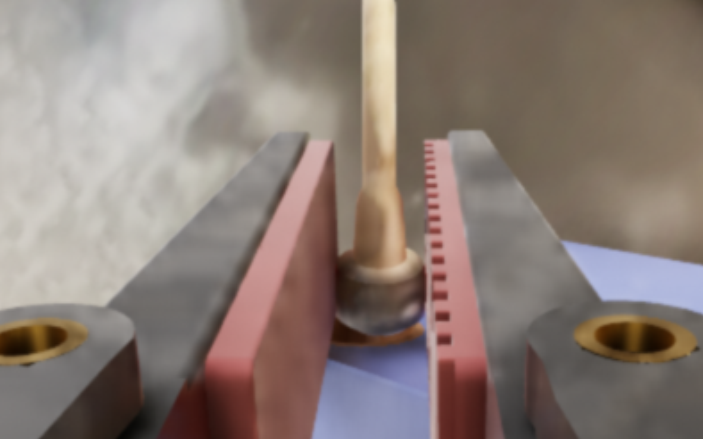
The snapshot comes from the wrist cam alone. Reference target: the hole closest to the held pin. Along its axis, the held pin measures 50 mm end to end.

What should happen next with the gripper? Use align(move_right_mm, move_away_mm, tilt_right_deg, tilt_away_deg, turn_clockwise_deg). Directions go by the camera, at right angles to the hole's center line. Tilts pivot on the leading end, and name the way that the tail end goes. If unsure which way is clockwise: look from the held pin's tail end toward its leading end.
align(-2.3, 4.5, 0, 17, 0)
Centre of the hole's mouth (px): (363, 329)
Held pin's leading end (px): (380, 322)
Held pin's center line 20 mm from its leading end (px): (379, 185)
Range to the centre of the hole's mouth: 13.5 cm
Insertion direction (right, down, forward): [0.00, 0.96, 0.28]
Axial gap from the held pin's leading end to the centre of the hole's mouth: 0.23 cm
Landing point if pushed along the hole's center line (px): (380, 339)
